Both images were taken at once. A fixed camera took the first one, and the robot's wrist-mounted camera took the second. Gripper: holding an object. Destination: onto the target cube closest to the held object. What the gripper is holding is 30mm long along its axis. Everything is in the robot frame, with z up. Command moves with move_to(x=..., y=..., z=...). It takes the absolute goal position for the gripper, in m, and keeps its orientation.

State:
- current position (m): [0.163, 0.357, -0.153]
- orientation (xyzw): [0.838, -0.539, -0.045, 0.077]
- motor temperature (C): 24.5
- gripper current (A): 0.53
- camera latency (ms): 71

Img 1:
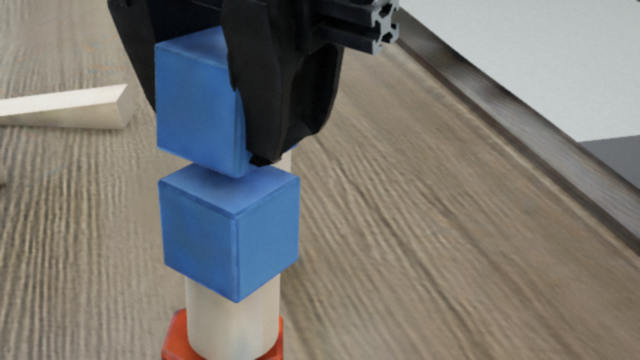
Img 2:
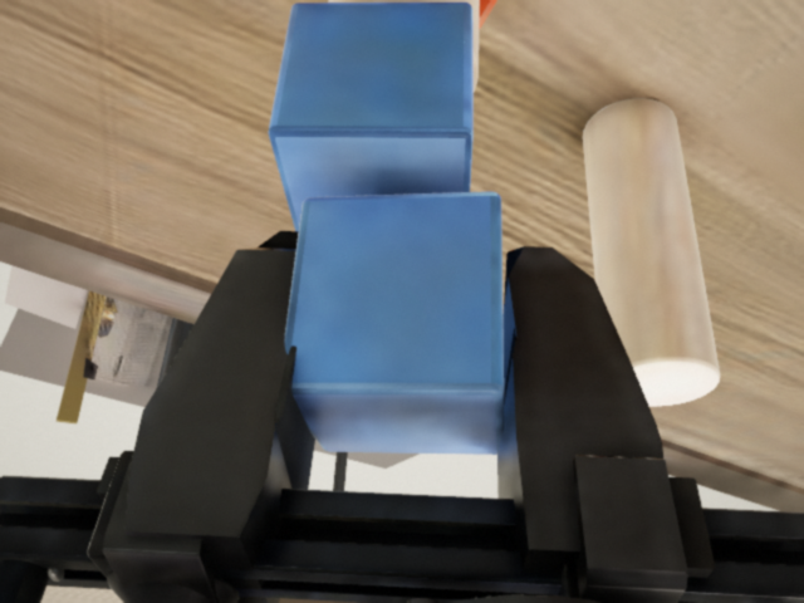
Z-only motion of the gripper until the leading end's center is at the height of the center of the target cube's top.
move_to(x=0.163, y=0.357, z=-0.158)

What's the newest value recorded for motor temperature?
24.5 C

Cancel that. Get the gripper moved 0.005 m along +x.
move_to(x=0.168, y=0.357, z=-0.153)
